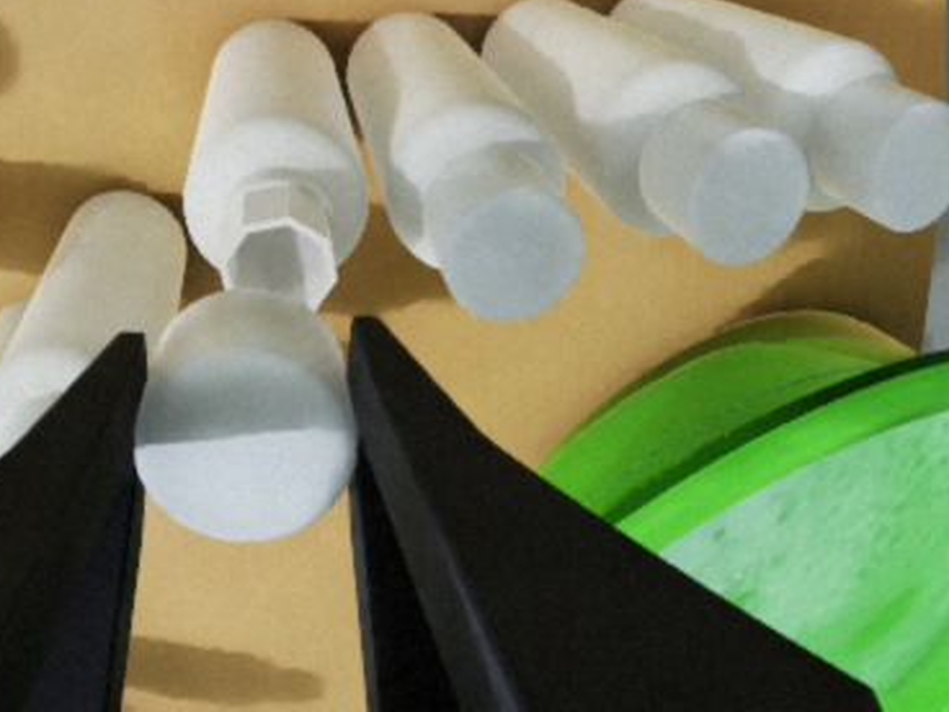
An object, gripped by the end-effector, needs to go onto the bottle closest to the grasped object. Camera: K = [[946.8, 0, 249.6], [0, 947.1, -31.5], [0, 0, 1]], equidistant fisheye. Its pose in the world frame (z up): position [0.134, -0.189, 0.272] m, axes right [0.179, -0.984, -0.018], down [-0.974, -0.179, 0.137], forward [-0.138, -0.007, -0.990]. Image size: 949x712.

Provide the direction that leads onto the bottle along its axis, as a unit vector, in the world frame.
[0.00, 0.00, -1.00]
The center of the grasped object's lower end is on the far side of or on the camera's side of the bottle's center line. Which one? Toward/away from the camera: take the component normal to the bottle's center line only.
Camera's side
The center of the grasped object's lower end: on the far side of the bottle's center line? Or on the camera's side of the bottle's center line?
Camera's side
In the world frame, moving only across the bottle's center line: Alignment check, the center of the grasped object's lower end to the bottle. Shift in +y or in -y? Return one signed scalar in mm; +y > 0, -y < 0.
-4.4
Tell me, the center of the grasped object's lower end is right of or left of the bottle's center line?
Left
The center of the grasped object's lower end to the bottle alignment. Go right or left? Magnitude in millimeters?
4.2 mm right
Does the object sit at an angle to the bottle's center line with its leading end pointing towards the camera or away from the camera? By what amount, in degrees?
10° away
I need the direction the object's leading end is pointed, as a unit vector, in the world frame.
[-0.18, -0.03, -0.98]
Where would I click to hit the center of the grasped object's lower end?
(248, 376)
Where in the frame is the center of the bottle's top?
(278, 271)
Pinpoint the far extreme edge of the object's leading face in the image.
(248, 460)
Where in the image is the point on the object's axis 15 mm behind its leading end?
(246, 424)
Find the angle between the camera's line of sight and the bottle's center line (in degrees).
26
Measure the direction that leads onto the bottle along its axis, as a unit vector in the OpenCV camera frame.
[0.02, -0.14, 0.99]
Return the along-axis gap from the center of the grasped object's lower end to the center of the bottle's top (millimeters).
35.6
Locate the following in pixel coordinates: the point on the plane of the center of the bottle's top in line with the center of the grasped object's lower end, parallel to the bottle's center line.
(252, 261)
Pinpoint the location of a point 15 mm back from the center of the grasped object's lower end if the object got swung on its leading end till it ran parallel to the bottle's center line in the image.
(245, 443)
